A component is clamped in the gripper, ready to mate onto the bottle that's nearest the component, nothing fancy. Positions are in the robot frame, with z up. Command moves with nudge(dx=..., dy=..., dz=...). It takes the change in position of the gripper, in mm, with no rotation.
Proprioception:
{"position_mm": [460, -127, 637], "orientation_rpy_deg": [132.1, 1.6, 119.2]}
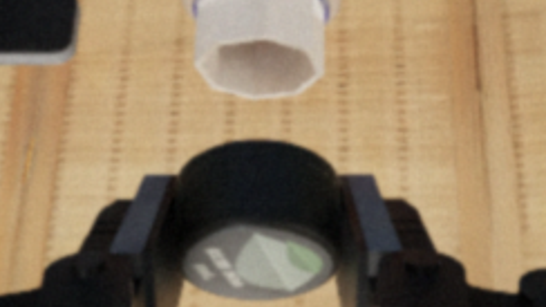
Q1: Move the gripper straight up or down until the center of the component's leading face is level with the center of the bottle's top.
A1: nudge(dx=0, dy=0, dz=-23)
